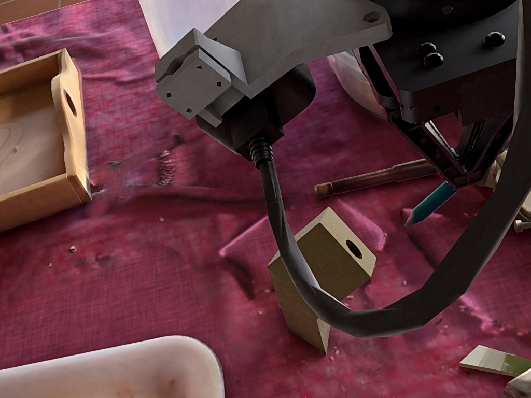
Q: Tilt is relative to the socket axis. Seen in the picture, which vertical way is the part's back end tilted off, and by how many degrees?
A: Up, 2°

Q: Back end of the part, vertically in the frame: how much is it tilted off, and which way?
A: 2°, up

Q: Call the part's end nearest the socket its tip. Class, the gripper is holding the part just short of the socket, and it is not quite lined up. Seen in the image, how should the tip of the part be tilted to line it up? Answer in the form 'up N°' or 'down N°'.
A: up 2°

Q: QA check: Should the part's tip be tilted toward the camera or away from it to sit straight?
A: The tip should be tilted 3° toward the camera.

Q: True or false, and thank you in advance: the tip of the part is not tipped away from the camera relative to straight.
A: False

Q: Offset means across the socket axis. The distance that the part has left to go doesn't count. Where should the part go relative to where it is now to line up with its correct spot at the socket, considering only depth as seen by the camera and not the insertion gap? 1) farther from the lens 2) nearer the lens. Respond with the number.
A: 1

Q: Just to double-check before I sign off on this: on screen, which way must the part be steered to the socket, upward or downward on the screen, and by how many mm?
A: Upward, 7.0 mm
